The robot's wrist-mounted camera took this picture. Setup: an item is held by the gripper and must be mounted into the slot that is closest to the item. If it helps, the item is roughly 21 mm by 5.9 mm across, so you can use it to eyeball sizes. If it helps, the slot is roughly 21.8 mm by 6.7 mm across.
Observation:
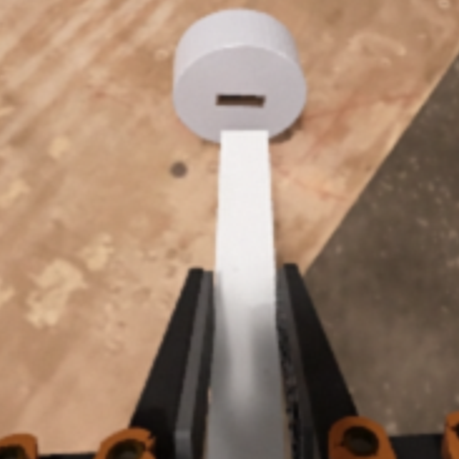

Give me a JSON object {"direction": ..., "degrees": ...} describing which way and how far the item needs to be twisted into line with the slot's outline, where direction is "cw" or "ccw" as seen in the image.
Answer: {"direction": "cw", "degrees": 8}
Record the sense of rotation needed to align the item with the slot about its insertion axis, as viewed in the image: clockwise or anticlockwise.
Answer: clockwise
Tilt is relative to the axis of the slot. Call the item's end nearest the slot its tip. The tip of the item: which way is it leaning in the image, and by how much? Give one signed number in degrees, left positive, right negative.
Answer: -4°
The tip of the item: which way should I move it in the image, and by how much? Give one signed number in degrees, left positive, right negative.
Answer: 4°
